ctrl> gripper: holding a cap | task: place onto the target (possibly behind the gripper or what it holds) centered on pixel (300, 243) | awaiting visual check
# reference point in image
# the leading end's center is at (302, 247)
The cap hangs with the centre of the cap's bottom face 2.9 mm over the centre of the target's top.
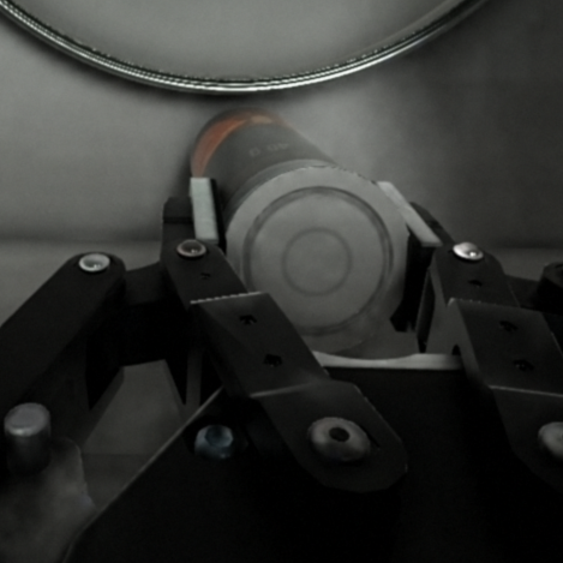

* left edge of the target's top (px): (213, 244)
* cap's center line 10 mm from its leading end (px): (313, 258)
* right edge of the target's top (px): (386, 243)
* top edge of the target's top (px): (304, 159)
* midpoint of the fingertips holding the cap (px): (283, 210)
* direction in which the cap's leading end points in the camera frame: [-0.03, -0.12, 0.99]
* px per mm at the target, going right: 4.3
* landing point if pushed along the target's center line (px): (299, 242)

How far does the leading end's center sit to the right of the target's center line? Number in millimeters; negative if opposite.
-0.2

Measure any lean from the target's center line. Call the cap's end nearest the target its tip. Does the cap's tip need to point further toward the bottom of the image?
No

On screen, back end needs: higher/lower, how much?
Lower, 6°
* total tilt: 6 degrees
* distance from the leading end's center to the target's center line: 0.3 mm
